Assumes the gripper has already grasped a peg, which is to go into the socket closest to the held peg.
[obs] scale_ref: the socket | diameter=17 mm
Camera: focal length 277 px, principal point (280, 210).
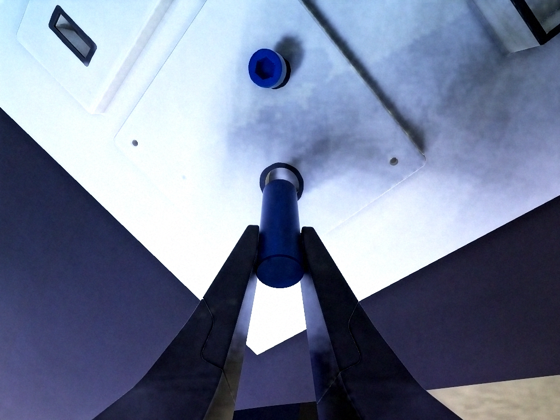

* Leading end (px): (279, 193)
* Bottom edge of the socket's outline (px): (281, 201)
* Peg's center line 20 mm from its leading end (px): (279, 218)
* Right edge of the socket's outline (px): (299, 186)
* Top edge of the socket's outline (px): (281, 167)
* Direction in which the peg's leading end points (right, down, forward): [0.01, -0.57, 0.82]
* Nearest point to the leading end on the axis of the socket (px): (279, 188)
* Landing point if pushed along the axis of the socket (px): (282, 190)
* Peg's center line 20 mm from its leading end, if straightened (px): (268, 209)

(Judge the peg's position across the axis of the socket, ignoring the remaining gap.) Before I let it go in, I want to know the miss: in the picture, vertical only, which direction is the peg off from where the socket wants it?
Down

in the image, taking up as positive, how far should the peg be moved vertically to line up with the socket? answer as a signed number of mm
+3 mm

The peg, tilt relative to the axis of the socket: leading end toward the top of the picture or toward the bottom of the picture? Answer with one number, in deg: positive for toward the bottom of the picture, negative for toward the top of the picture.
-12

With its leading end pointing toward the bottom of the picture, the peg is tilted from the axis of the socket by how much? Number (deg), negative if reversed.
-12

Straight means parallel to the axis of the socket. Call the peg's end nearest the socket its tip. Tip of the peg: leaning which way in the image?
Left

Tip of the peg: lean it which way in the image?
Right
